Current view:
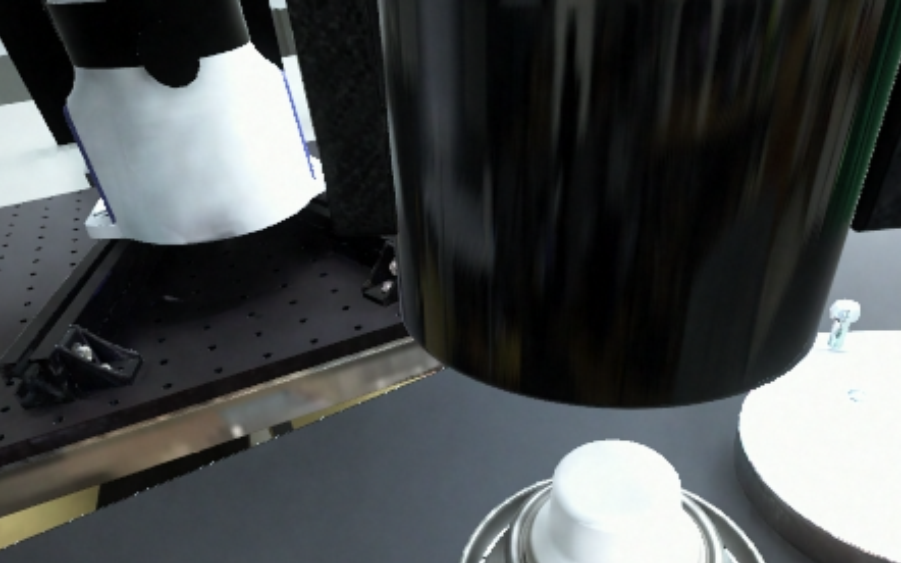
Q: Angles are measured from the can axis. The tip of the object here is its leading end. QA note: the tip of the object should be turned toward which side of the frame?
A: Right

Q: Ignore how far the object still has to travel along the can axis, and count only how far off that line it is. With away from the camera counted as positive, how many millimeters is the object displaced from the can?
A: 13.1 mm

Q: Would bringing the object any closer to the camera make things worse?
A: No

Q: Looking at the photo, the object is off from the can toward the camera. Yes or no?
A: No

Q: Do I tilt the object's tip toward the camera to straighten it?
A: No.

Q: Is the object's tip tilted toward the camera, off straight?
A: Yes.

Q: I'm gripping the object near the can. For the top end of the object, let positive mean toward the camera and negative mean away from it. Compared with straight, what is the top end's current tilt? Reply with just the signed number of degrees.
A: -4

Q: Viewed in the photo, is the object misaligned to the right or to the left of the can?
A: Left

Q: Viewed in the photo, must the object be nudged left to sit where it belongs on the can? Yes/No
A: No

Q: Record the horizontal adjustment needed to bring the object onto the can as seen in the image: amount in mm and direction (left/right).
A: 3.1 mm right
